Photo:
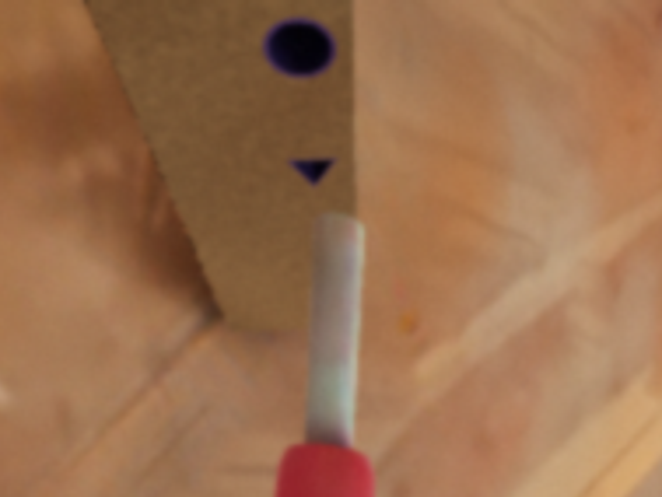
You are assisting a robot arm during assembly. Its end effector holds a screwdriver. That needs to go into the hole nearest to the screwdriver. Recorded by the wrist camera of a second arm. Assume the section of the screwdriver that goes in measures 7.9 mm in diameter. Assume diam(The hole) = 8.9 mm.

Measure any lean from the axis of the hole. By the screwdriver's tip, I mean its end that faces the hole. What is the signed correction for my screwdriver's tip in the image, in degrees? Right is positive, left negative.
-8°
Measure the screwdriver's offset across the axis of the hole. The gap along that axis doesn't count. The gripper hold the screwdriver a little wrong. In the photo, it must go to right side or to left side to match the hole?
Left side
